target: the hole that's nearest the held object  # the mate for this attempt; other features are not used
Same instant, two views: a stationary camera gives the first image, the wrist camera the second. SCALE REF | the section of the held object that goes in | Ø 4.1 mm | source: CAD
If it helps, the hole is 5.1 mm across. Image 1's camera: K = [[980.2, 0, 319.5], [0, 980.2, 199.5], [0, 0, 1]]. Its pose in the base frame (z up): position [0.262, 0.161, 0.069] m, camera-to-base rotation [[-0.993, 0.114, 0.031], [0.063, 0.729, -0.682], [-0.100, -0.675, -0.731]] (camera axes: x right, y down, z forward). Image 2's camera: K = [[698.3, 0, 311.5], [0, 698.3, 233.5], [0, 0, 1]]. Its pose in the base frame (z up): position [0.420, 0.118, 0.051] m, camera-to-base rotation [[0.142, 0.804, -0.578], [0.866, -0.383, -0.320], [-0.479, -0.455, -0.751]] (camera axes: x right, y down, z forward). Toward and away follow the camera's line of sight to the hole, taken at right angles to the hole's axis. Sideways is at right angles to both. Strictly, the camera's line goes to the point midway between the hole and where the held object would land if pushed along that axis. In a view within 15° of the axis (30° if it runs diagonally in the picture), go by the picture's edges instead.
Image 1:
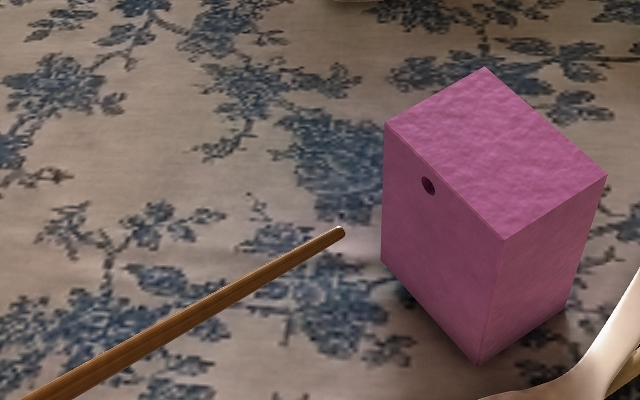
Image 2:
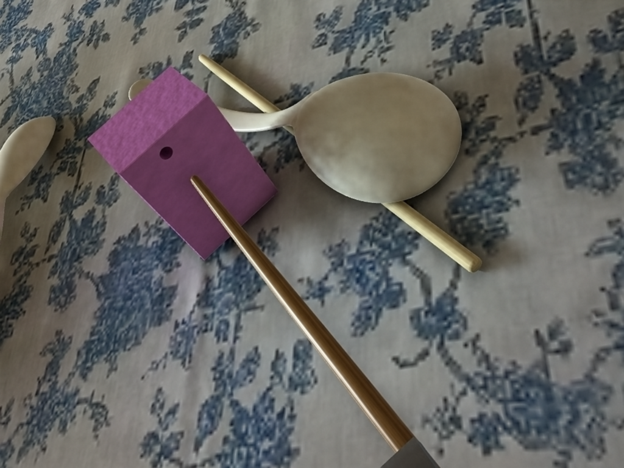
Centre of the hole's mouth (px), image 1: [428, 186]
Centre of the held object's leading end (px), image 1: [343, 230]
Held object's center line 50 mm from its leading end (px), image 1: [144, 343]
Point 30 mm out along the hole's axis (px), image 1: [323, 248]
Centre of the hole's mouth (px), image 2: [166, 153]
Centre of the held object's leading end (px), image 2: [193, 177]
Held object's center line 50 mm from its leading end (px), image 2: [269, 273]
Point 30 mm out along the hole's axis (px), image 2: [204, 190]
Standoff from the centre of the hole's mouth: 25 mm
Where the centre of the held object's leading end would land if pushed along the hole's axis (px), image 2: [162, 147]
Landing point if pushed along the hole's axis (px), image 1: [429, 178]
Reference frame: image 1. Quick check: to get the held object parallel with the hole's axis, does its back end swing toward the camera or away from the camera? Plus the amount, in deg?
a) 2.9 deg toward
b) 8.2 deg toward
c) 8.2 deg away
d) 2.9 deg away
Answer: b
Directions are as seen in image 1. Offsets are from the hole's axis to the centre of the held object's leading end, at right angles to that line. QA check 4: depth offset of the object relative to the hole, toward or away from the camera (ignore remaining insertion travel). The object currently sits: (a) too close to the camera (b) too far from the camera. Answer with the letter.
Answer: a
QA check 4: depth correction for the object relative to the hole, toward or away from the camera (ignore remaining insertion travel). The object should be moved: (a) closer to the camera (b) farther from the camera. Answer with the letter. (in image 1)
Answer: b
